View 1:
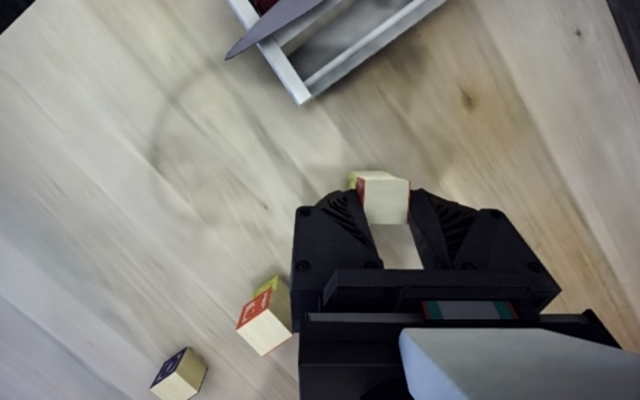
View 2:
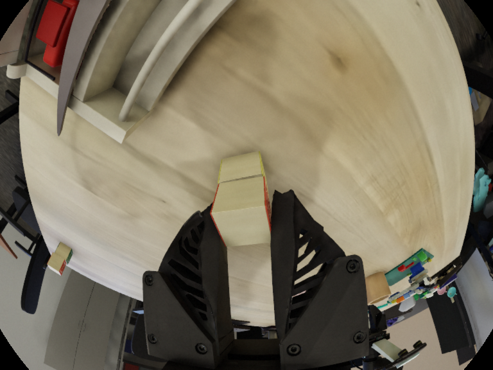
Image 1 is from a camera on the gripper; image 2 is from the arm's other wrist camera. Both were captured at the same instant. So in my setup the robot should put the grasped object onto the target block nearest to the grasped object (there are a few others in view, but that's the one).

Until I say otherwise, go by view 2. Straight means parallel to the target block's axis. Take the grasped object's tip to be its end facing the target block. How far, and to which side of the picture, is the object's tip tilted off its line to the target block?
3.3° to the right
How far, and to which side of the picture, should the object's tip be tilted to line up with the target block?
3.3° to the left
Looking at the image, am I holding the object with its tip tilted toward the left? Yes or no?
No
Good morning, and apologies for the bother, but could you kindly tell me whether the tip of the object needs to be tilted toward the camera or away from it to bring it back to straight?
Toward
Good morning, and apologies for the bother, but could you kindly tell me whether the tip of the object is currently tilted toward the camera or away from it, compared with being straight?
Away
